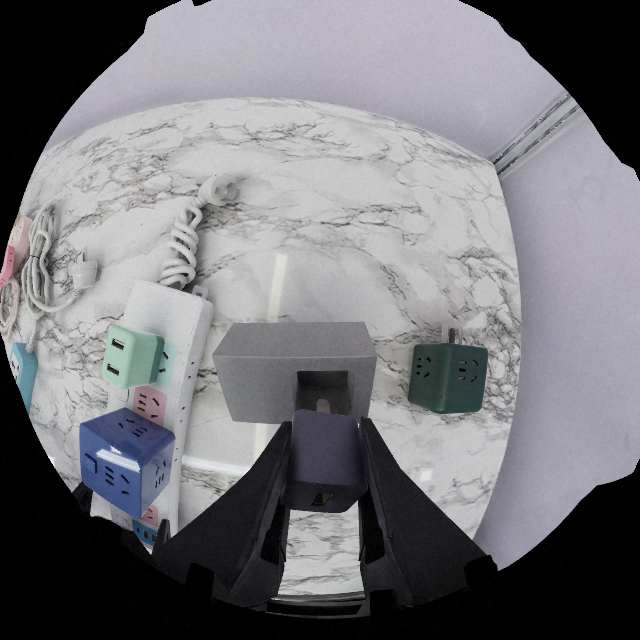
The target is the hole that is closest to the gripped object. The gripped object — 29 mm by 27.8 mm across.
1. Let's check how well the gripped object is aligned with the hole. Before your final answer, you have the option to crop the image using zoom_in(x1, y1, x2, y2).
zoom_in(230, 350, 450, 570)
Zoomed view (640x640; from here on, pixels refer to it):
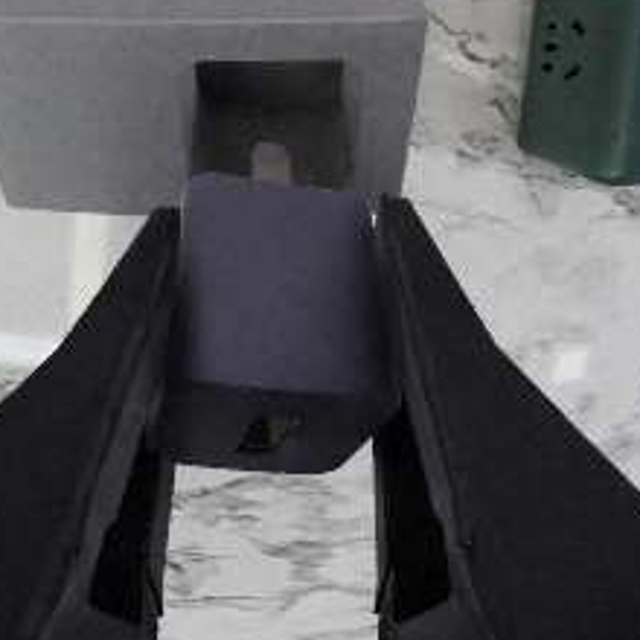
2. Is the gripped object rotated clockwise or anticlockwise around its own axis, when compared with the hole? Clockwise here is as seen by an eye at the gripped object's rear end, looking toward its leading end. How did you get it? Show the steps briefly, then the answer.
Across its leading end, its midline runs from (246, 168) to (276, 173)
Matched to the hole, that would run from (245, 171) to (276, 171)
So it's rolled about 15° clockwise
Final answer: Clockwise
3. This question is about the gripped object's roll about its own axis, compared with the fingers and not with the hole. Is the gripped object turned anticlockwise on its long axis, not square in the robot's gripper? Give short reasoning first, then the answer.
Across its leading end, its midline runs from (246, 168) to (276, 173)
Square in the fingers, that would run from (245, 171) to (276, 171)
So it's rolled about 14° clockwise
Final answer: No
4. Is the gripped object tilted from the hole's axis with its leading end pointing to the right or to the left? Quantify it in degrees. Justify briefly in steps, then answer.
Leading end at (261, 171)
30 mm back along its center line: (262, 317)
If it were straight, that would be at (262, 318)
The difference has a component of 0.7 px to the right
At about 7.12 px/mm, that's 0.7 / 7.12 = 0.1 mm
Its rear end leans asin(0.1 / 30) = 0° that way
Final answer: 0 degrees
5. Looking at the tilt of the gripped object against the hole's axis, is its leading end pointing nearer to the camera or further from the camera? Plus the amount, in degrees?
0 degrees
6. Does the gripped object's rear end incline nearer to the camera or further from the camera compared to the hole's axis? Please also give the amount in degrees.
0 degrees
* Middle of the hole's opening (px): (271, 133)
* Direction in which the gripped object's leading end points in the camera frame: [-0.01, -0.42, 0.91]
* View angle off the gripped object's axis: 46 degrees
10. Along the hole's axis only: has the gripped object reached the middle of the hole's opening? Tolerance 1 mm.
No
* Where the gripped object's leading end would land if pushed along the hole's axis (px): (261, 136)
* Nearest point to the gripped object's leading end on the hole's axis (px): (272, 168)
